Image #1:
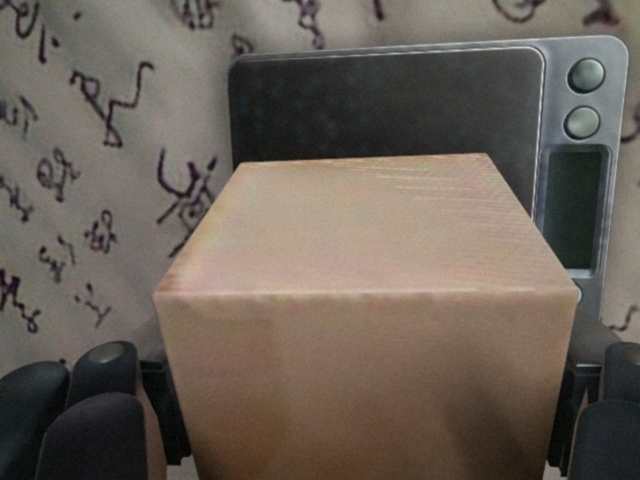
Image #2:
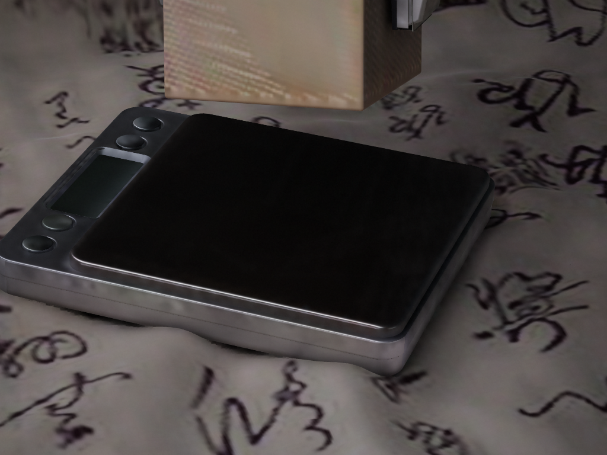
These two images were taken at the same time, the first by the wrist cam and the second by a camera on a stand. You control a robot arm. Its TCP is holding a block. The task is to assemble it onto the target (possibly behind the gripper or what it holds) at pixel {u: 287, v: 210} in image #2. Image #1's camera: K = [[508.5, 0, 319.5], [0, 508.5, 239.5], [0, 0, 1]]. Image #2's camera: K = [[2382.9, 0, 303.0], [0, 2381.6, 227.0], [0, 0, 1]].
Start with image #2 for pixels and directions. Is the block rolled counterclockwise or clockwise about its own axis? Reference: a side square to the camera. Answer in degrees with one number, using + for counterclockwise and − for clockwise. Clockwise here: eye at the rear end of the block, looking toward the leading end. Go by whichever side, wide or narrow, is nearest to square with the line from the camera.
-19

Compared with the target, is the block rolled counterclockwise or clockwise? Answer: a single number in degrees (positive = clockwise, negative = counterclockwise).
0

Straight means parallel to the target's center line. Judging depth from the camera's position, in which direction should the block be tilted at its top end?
Toward the camera's position

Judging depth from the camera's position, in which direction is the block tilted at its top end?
Away from the camera's position

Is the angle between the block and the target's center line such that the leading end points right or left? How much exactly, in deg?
3° right

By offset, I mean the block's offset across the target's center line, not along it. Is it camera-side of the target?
No.

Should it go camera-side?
Yes.

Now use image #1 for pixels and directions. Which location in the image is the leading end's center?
[363, 263]

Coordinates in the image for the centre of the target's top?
[375, 210]

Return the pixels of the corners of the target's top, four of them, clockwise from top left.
[224, 59], [548, 41], [524, 361], [243, 339]

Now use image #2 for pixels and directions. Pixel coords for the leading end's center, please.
[296, 86]

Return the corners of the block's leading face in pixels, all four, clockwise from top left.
[163, 98], [235, 62], [422, 73], [363, 112]

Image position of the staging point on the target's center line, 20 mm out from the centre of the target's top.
[290, 151]

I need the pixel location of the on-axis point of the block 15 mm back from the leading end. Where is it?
[295, 35]

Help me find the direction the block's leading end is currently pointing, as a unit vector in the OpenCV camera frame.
[0.00, 0.97, 0.25]

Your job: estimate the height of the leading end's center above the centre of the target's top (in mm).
37.8

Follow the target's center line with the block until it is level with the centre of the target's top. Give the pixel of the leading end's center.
[290, 198]

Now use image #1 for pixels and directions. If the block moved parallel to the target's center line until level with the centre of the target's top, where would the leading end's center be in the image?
[379, 232]
